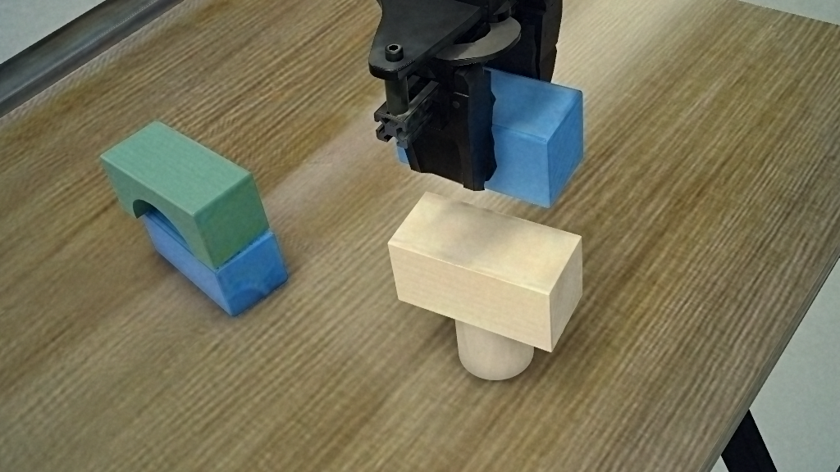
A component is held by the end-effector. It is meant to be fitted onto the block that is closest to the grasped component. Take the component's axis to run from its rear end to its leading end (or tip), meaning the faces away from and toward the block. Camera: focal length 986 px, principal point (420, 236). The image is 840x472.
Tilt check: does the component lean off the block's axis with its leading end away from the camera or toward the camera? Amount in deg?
away, 1 degree
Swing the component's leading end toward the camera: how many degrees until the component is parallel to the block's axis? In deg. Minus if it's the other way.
1
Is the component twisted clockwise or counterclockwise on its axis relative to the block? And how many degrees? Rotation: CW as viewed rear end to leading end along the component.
clockwise, 3 degrees
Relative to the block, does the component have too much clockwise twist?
Yes.
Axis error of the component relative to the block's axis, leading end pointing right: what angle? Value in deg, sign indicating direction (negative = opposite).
1
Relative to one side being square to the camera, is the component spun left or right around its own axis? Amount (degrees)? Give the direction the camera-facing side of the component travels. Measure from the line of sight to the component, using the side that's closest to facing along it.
left, 32 degrees
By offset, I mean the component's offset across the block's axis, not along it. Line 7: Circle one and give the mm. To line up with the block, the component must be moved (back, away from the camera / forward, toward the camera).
Forward, toward the camera, 22.5 mm
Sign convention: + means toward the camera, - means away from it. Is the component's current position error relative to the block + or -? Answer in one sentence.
The error is -.
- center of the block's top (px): (483, 239)
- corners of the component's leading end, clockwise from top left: (437, 115), (587, 158), (549, 210), (395, 162)
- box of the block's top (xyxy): [383, 189, 584, 295]
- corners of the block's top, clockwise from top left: (425, 189), (584, 236), (549, 295), (383, 242)
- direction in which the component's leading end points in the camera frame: [0.11, 0.71, 0.69]
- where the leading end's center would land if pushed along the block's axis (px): (492, 195)
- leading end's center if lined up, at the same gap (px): (480, 203)
